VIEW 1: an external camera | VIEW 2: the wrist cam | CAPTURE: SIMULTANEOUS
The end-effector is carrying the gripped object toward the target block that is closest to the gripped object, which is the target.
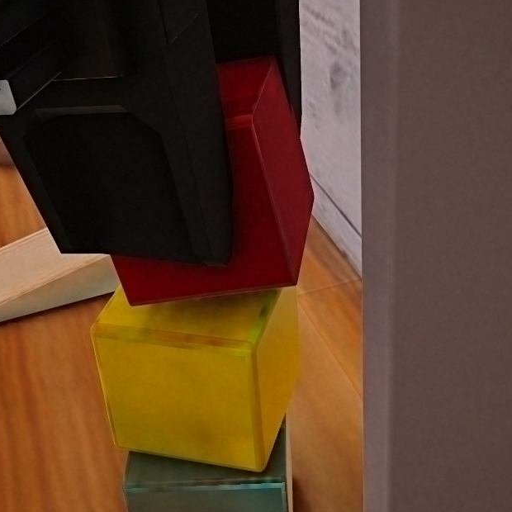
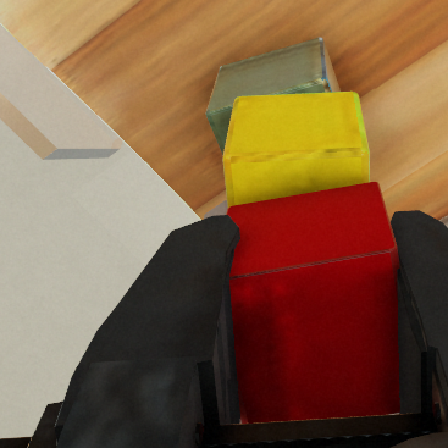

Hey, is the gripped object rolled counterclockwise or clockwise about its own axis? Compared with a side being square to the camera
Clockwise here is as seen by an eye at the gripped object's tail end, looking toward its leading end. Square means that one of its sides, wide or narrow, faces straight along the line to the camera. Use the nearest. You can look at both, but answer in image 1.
clockwise
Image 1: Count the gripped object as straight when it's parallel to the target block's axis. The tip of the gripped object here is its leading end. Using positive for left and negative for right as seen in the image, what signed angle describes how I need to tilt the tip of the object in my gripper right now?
10°
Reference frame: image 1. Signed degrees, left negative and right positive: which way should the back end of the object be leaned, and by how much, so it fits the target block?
+10°
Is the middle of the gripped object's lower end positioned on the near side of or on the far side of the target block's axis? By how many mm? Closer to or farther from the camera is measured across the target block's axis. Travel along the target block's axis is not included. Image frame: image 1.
0 mm
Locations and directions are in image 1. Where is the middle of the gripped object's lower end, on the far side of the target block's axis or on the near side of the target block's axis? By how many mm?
0 mm
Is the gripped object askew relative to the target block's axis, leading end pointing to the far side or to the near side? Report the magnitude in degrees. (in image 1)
4° to the near side
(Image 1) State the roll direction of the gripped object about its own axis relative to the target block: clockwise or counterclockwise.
counterclockwise
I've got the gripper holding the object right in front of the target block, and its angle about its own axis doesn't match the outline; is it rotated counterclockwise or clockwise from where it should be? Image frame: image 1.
It's rotated 7° counterclockwise from where it should be.
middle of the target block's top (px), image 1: [196, 286]
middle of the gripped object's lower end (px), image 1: [228, 250]
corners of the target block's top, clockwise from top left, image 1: [149, 235], [296, 249], [253, 349], [85, 327]
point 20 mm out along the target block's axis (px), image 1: [183, 186]
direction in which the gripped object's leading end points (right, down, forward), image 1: [0.26, 0.84, 0.47]
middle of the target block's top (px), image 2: [299, 216]
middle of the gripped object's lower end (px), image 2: [315, 259]
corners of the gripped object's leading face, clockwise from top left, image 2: [227, 205], [378, 180], [399, 310], [254, 335]
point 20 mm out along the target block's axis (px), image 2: [299, 283]
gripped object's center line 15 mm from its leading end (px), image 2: [316, 299]
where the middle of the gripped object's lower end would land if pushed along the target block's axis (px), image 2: [314, 239]
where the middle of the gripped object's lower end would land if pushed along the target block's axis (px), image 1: [231, 280]
